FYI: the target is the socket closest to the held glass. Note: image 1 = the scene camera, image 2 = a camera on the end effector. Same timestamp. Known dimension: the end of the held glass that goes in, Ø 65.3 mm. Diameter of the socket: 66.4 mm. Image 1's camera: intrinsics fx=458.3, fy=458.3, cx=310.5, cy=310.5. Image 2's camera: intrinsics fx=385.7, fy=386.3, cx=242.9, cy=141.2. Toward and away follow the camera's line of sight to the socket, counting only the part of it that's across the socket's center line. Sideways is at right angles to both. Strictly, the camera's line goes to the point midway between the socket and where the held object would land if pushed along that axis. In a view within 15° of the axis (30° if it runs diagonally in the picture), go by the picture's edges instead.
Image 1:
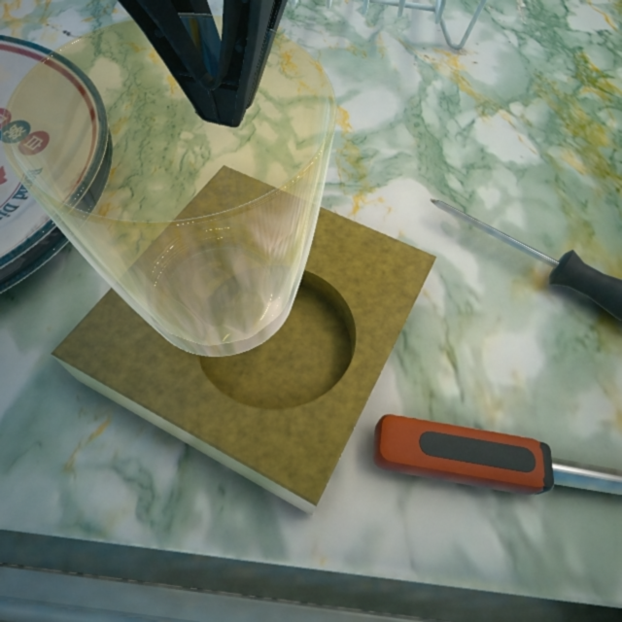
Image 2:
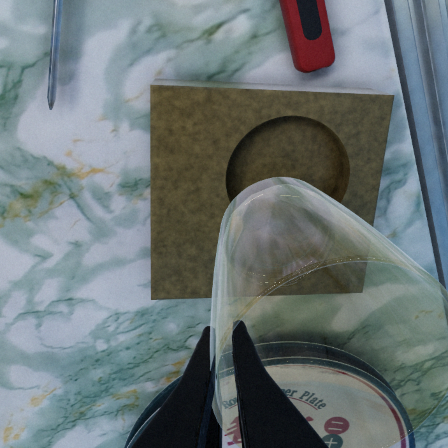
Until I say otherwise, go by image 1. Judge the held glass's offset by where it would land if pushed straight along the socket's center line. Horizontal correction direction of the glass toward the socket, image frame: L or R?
R
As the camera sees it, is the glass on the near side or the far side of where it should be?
the far side
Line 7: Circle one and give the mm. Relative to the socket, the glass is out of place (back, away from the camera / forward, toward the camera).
Back, away from the camera, 21 mm
